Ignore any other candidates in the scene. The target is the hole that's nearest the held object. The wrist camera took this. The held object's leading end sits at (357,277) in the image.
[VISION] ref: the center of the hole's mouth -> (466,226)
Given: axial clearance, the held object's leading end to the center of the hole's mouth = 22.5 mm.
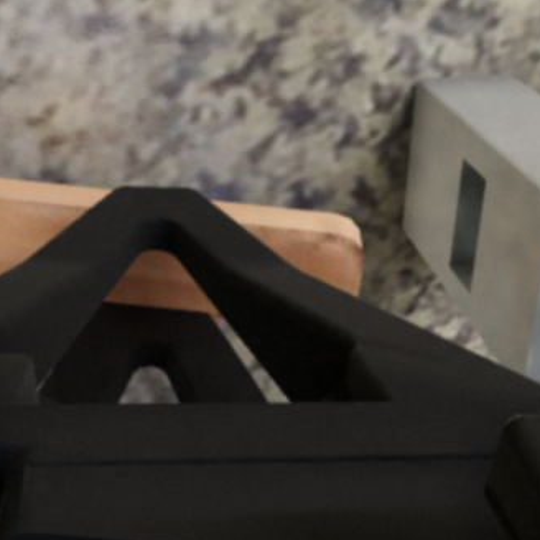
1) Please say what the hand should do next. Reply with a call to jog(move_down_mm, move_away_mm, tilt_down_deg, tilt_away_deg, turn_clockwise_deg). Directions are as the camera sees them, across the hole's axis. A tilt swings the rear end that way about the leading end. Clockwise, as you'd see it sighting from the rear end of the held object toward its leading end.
jog(-6.9, 2.8, 12, -8, -3)
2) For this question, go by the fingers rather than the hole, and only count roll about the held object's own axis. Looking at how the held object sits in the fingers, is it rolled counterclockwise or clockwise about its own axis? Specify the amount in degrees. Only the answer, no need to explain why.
1° clockwise
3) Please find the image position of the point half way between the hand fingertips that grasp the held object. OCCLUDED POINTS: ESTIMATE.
(152,243)
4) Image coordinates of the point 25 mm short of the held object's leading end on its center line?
(212,261)
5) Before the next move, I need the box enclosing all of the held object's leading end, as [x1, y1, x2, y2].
[348, 225, 367, 328]
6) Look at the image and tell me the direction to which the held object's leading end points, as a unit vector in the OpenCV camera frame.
[0.99, 0.10, -0.02]
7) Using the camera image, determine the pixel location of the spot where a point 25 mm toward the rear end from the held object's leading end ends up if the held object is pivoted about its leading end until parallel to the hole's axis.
(213,292)
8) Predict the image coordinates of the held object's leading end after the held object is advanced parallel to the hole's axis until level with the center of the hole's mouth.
(479,264)
